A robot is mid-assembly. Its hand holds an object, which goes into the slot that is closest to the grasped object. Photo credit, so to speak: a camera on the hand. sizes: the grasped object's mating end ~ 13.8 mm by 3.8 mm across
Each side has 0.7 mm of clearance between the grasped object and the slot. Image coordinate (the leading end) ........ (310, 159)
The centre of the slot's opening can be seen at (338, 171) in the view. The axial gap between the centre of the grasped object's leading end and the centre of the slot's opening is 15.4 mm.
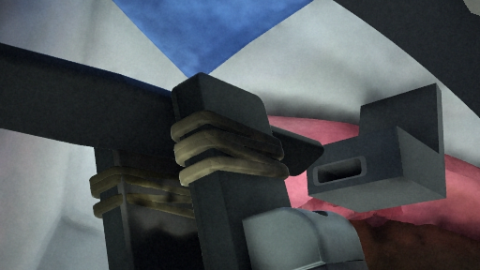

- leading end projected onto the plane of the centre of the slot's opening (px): (337, 170)
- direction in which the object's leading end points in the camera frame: [0.61, 0.16, 0.77]
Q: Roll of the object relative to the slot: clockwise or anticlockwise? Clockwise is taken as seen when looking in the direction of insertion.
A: anticlockwise
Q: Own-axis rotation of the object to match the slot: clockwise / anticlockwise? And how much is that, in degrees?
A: 29° clockwise
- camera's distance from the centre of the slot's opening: 16.1 cm
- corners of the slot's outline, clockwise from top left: (317, 168), (360, 157), (362, 174), (318, 183)
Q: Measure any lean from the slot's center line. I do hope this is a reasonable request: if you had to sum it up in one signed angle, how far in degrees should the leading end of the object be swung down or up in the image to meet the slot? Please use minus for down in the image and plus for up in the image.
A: -5°
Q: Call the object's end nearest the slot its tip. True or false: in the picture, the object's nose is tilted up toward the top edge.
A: True
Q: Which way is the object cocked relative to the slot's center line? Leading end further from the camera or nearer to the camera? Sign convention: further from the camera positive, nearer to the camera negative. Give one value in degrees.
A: +5
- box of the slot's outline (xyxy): [317, 157, 362, 183]
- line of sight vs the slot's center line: 32°
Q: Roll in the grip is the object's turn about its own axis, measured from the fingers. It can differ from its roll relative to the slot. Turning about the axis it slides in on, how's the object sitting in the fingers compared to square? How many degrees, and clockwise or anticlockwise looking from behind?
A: 19 degrees anticlockwise
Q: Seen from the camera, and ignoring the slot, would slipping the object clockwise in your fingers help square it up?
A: Yes
